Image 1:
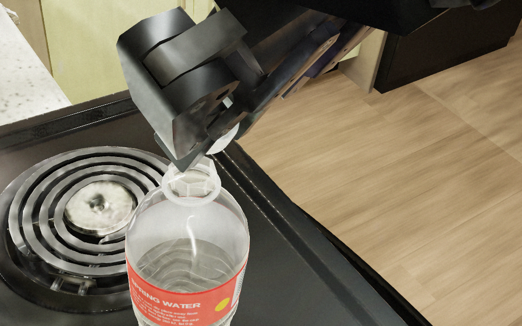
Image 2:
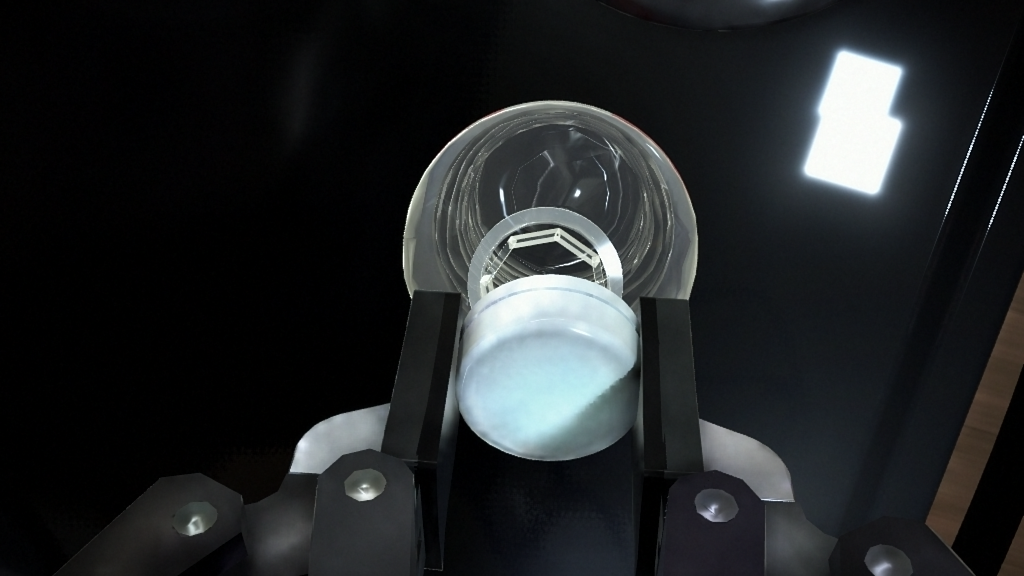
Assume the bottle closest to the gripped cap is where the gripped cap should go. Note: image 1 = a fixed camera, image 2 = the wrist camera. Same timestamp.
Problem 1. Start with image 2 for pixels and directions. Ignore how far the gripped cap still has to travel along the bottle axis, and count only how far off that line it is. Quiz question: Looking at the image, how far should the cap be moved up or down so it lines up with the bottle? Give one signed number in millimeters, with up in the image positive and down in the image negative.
+2.9 mm
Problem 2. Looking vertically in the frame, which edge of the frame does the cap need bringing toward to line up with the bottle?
The top edge
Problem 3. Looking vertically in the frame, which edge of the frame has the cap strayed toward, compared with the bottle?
The bottom edge
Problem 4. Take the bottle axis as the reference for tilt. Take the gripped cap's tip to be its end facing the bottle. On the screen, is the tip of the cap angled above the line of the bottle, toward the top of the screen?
Yes
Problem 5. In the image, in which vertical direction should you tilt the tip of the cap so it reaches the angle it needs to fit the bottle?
Down
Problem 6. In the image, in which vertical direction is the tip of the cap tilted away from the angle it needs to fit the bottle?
Up
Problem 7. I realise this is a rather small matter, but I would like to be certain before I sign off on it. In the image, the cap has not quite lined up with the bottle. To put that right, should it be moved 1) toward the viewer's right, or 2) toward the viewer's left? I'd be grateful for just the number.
2
